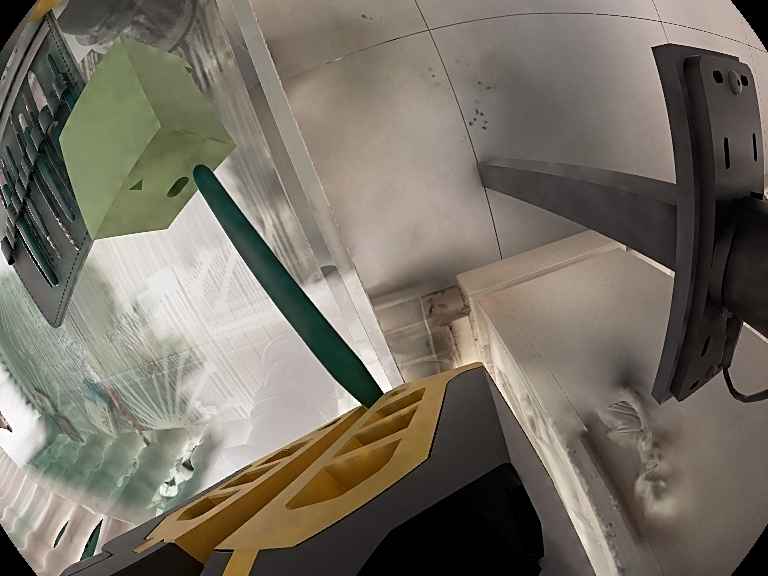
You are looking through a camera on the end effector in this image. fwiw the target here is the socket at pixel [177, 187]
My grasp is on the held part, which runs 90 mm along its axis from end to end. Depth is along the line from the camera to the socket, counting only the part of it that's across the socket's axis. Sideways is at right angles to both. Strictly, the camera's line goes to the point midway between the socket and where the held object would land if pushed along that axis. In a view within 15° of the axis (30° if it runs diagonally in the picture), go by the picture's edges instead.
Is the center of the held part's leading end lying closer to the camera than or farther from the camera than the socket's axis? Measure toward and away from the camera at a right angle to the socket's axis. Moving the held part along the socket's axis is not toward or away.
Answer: closer
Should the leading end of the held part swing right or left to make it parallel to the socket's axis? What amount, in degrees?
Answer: right, 1°
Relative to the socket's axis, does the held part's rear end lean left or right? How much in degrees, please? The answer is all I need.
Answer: right, 1°
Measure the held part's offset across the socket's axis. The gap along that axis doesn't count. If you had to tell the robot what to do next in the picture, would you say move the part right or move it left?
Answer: I'd say move it left.
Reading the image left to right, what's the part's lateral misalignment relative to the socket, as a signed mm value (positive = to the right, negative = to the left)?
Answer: +6.9 mm
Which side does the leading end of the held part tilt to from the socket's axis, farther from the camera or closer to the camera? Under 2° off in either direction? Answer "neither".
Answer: closer
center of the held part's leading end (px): x=197, y=167
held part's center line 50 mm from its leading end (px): x=316, y=331
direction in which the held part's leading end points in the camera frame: [-0.59, -0.79, -0.17]
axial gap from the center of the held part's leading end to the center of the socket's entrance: 2.2 mm
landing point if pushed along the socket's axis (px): x=193, y=161
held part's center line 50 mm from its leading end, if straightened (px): x=313, y=334
